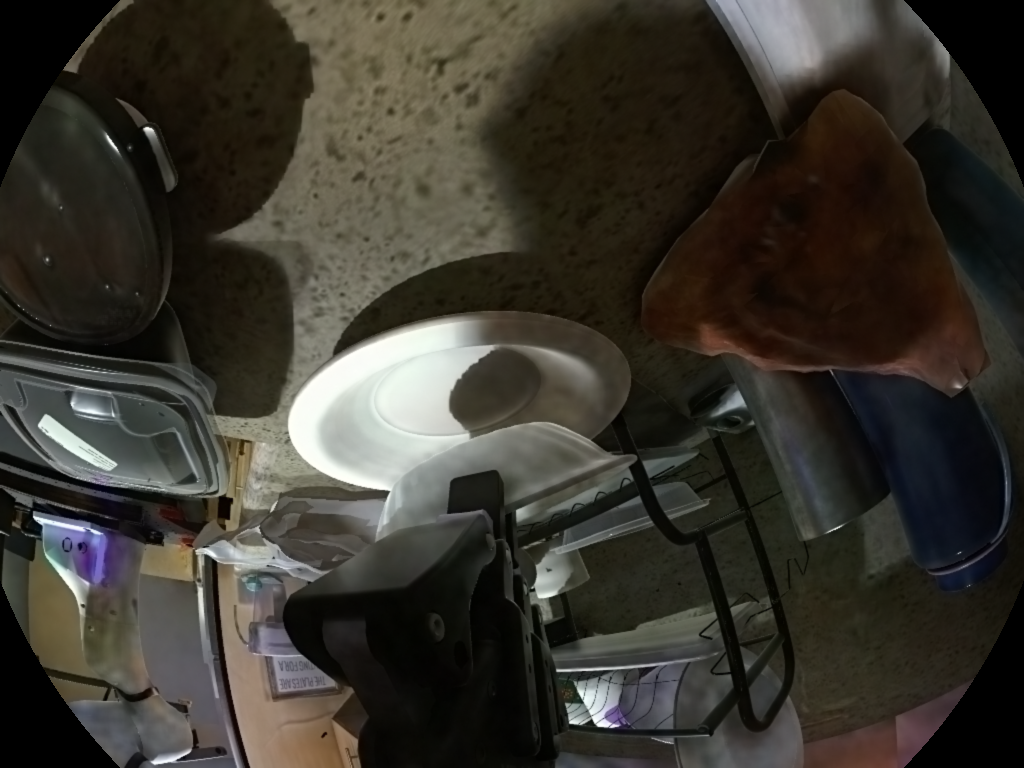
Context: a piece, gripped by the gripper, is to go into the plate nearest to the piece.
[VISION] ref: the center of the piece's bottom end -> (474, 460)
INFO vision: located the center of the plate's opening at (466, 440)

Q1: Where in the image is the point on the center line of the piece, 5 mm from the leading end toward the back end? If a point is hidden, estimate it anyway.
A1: (477, 467)

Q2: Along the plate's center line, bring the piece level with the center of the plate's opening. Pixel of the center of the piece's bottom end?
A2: (470, 437)

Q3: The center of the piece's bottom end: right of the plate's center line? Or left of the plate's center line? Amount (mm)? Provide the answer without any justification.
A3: Right, 2.9 mm

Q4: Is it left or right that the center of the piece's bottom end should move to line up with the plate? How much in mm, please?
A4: Left, 2.9 mm

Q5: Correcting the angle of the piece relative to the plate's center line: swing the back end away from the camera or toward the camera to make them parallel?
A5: Toward

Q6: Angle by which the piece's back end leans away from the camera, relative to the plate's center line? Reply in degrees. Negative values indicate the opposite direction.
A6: 8

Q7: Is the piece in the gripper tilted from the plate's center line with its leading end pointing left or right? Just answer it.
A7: Left

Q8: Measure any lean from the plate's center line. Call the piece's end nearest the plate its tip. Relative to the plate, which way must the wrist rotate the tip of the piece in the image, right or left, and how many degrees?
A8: Right, 11 degrees

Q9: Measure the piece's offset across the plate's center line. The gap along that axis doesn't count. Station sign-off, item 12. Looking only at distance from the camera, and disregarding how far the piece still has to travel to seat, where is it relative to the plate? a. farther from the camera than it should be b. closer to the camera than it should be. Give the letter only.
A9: b

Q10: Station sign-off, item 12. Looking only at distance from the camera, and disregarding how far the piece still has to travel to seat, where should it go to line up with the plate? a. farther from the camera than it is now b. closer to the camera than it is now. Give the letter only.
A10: a
